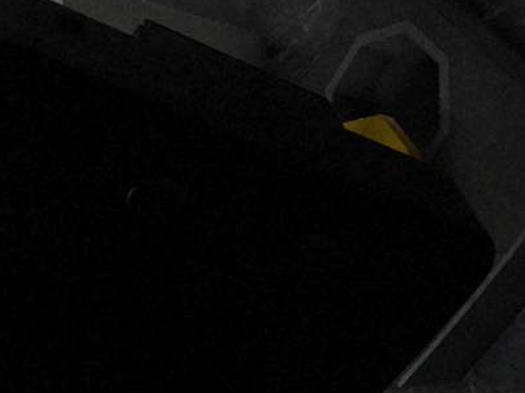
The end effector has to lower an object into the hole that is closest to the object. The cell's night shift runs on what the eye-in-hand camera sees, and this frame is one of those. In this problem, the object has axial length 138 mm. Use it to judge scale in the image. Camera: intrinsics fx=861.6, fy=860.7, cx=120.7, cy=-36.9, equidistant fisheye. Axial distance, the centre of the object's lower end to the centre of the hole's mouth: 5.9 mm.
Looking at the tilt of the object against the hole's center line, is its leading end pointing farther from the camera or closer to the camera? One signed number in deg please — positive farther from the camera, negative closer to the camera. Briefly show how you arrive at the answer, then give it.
If it were straight, the object would be seen about 44° from end-on
It's seen about 48° from end-on
Its tail end leans 48 - 44 = 4° farther from the camera, so its leading end points closer to the camera
So: -4

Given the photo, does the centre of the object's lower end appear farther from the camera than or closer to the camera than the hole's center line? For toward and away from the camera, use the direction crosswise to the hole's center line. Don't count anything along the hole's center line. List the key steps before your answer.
Leading end at (365, 193), hole at (382, 108)
Gap along the axis ≈ 5.9 mm
Pushed straight in, it lands at (381, 195)
Its miss has a component of 16.1 px closer to the camera
Scale that way ≈ 2.7 px/mm
Offset = 16.1 / 2.7 = 6.0 mm
So: Closer

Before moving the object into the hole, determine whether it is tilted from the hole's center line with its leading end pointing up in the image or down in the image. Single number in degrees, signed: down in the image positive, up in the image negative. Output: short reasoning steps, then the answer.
Leading end at (365, 193)
10 mm back along its center line: (337, 185)
If it were straight, that would be at (338, 189)
The difference has a component of 3.6 px up in the image
At about 3.98 px/mm, that's 3.6 / 3.98 = 0.9 mm
Its tail end leans asin(0.9 / 10) = 5° that way, so its leading end points down in the image
So: 5

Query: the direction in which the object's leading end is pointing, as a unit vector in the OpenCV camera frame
[0.86, 0.35, 0.36]

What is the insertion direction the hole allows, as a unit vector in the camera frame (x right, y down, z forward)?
[0.86, 0.26, 0.45]

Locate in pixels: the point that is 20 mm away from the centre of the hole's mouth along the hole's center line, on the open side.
(329, 95)

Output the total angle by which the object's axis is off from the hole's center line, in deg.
7°
